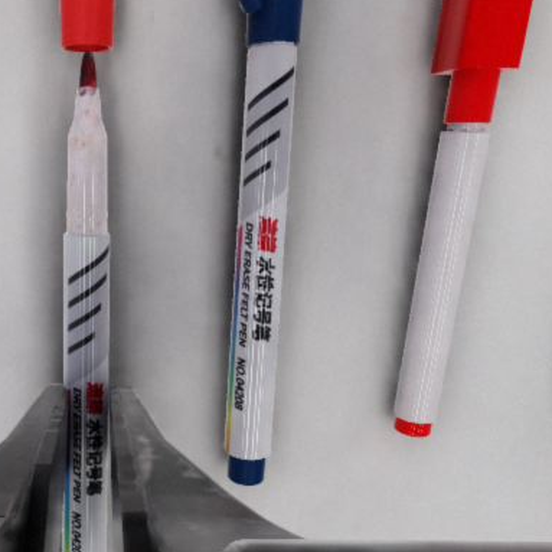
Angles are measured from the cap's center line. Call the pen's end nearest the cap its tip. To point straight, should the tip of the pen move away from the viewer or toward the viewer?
toward
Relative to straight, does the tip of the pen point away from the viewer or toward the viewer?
away
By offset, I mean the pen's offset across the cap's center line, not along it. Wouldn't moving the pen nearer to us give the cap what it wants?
No
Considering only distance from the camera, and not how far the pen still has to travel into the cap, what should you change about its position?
Move it farther from the camera
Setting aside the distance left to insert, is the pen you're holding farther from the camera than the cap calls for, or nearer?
Nearer
